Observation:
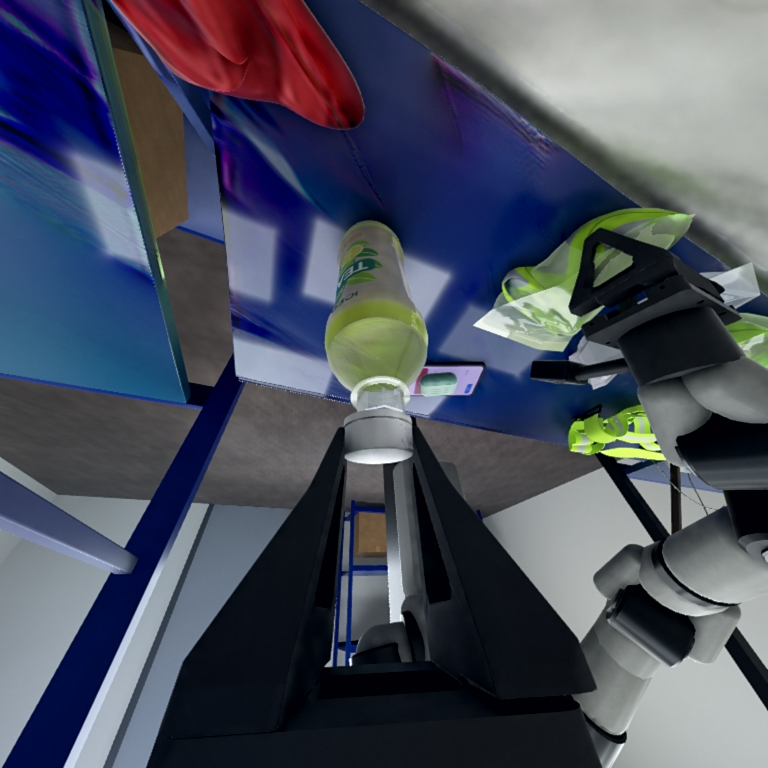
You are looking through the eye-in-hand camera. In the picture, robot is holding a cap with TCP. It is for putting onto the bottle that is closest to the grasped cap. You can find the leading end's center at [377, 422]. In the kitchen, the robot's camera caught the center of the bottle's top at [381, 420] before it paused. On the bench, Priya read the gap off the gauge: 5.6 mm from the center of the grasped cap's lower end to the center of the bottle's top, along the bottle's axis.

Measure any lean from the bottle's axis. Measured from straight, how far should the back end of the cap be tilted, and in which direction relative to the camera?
14°, toward the camera
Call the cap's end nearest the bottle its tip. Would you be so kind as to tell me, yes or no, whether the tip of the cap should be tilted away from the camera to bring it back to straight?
Yes
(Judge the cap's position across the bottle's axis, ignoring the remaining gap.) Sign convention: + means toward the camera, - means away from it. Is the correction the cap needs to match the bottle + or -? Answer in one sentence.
The correction is -.
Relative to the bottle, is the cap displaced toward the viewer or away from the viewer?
Toward the viewer
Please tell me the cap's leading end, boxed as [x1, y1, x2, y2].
[344, 408, 411, 432]
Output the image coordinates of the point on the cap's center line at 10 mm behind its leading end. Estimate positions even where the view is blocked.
[378, 443]
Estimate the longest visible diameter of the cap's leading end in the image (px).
67
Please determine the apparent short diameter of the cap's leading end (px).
24
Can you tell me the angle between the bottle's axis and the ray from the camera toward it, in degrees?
56
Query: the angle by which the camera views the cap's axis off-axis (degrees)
70
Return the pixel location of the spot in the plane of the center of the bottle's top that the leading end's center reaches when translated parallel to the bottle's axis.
[377, 412]
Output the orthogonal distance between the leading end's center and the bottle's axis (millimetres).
7.2
